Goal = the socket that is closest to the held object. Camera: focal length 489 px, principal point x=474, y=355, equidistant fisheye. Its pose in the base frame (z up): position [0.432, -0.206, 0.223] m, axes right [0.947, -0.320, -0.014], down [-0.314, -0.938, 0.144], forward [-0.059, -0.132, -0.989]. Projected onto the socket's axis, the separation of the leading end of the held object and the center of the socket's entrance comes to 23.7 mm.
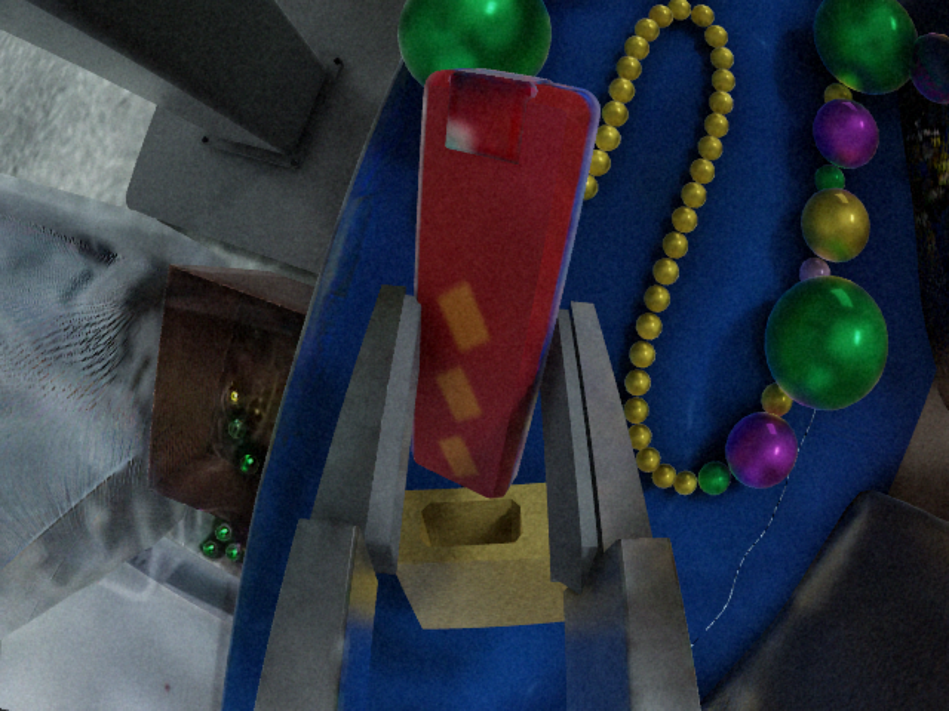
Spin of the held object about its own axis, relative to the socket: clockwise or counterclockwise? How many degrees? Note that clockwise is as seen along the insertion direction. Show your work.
Across its leading end, its midline runs from x=420, y=449 to x=507, y=491
Matched to the socket, that would run from x=412, y=467 to x=511, y=472
So it's rolled about 29° clockwise
Final answer: 29° clockwise
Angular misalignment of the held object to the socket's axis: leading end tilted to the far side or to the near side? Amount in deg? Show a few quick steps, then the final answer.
If it were straight, the held object would be seen about 38° from end-on
It's seen about 37° from end-on
Its tail end leans 38 - 37 = 1° to the near side, so its leading end points to the far side
Final answer: 1° to the far side
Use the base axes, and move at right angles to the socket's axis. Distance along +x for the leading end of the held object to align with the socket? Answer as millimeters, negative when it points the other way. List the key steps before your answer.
Move right ≈ 0.2 mm, along [0.98, -0.20, -0.09]
Move to the far side ≈ 0.6 mm, along [0.03, 0.52, -0.85]
x: 0.2 × 0.98 + 0.6 × 0.03 = 0.2 mm
Final answer: 0.2
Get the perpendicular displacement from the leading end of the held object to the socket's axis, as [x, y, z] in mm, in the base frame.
[0.2, 0.3, -0.5]
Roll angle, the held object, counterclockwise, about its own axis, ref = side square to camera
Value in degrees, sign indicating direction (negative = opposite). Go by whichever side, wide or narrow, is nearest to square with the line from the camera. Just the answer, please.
-22
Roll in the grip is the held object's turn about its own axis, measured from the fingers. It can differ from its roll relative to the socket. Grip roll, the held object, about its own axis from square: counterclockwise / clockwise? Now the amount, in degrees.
27° clockwise
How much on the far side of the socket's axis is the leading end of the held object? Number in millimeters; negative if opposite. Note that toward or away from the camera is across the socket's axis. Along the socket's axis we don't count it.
-0.6
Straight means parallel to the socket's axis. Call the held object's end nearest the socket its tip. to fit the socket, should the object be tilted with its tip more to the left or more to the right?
right
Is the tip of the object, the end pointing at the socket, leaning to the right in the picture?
No
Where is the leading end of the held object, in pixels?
x=462, y=470
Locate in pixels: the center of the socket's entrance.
x=470, y=522
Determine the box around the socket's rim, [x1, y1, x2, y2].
[419, 497, 523, 547]
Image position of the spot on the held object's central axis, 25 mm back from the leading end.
x=473, y=389
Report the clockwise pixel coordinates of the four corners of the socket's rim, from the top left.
x=421, y=503, x=519, y=497, x=523, y=542, x=419, y=547
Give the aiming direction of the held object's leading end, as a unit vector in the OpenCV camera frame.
[-0.10, 0.77, 0.63]
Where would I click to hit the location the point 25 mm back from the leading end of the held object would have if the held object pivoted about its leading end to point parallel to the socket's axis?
x=451, y=388
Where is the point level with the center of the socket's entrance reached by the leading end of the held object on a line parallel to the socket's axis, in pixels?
x=470, y=524
